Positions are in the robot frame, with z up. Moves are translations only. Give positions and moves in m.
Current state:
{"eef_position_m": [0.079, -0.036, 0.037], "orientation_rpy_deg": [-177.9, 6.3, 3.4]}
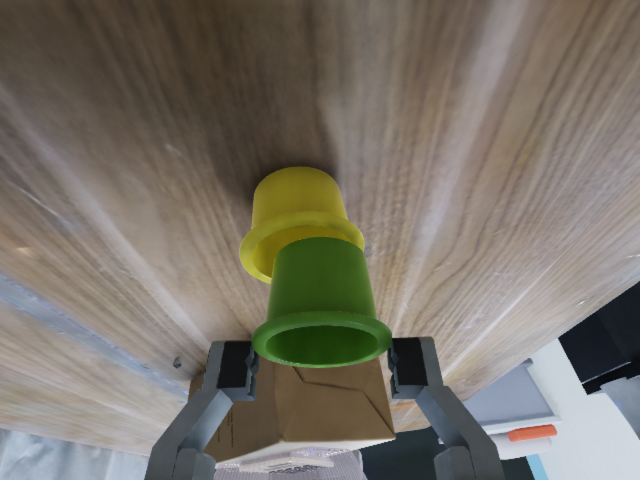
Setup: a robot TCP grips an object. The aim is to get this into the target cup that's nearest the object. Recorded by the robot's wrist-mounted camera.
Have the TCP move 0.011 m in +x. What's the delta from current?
[0.011, 0.000, 0.000]
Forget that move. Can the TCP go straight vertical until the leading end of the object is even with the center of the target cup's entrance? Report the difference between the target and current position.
[0.000, 0.000, -0.006]
